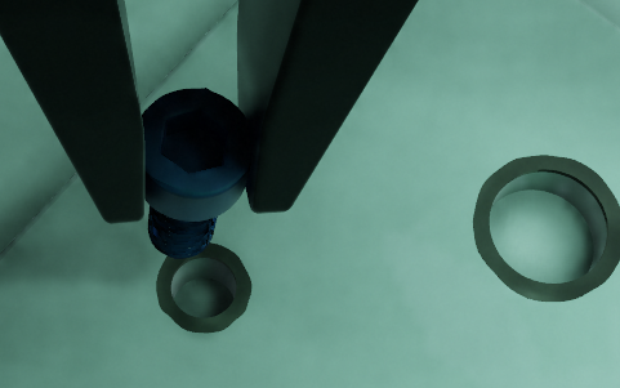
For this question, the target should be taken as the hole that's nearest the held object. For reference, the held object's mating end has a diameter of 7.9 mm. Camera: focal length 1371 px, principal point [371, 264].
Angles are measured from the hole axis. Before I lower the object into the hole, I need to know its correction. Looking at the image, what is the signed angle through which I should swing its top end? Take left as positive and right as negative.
4°

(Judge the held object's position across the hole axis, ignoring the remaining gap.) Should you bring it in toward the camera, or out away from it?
In toward the camera

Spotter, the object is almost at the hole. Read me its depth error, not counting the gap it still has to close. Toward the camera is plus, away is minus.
-1.5 mm

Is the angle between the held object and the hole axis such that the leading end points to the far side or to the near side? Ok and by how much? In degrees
1° to the far side

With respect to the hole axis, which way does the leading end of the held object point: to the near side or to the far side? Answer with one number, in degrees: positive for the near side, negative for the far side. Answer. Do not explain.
-1

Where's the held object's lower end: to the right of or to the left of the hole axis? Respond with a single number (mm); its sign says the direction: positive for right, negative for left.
-2.7

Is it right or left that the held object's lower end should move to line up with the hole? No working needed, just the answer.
Right

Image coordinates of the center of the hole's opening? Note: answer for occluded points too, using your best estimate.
[203, 286]

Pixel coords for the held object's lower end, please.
[180, 229]

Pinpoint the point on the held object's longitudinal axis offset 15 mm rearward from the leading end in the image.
[187, 185]

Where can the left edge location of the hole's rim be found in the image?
[170, 287]

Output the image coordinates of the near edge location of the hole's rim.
[205, 318]

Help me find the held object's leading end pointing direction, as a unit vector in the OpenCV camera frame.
[-0.18, 0.30, 0.93]

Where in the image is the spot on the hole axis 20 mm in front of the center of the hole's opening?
[203, 236]

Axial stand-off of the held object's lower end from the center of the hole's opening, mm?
18.7 mm

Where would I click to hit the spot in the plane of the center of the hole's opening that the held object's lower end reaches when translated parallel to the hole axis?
[183, 276]

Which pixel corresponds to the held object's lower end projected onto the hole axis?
[203, 240]
